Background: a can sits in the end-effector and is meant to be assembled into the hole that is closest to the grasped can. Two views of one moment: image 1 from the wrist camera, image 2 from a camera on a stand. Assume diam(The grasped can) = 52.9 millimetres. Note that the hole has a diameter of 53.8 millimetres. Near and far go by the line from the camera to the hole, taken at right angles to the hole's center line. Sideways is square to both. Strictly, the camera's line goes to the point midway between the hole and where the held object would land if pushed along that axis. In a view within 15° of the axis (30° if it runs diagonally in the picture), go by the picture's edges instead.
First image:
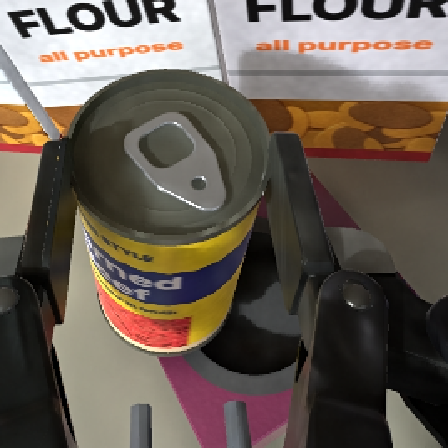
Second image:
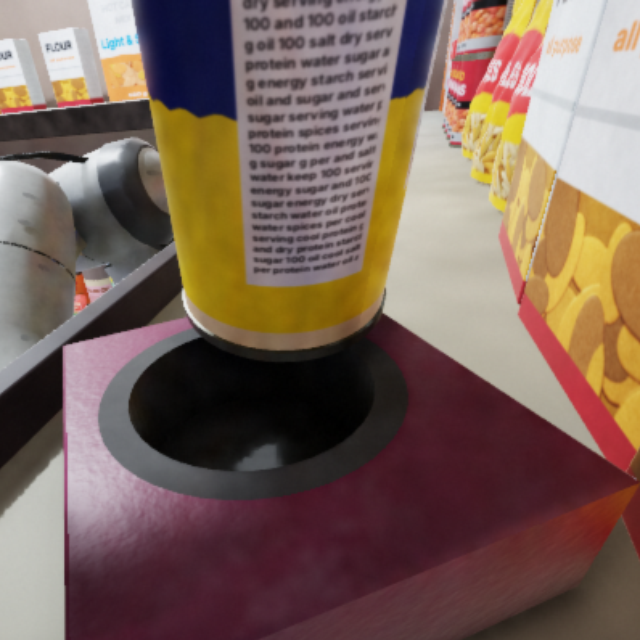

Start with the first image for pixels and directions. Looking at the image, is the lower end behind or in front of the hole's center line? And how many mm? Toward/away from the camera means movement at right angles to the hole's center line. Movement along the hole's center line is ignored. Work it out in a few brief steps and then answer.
The first image: lower end at (165, 284), hole at (250, 297)
The second image: lower end at (282, 293), hole at (249, 382)
Let g be the gap along the axis, d the offset away from the first image's camera, and s the offset to the right in the first image
s ≈ -27.2 mm
In the first image it looks 12.0 mm out along the axis: 0.28 g + 0.94 d + 0.21 s = 12.0
In the second image it looks 23.2 mm out along the axis: 0.83 g + 0.11 d - 0.55 s = 23.2
Solving: g = 7.7 mm, d = 16.5 mm
Final answer: Behind, 16.5 mm

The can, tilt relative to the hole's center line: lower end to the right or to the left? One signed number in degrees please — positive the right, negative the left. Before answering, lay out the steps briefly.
Lower end at (165, 284)
50 mm back along its center line: (167, 222)
If it were straight, that would be at (133, 234)
The difference has a component of 35.7 px to the right
At about 3.2 px/mm, that's 35.7 / 3.2 = 11.2 mm
Its tail end leans asin(11.2 / 50) = 13° that way, so its lower end points to the left
Final answer: -13
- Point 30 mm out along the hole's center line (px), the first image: (243, 272)
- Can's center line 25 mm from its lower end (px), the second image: (283, 201)
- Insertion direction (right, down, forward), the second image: [0.09, 0.82, 0.57]
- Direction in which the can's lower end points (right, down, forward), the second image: [0.06, 0.67, 0.74]
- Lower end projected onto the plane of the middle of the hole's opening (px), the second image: (283, 318)
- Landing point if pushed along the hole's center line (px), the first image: (169, 290)
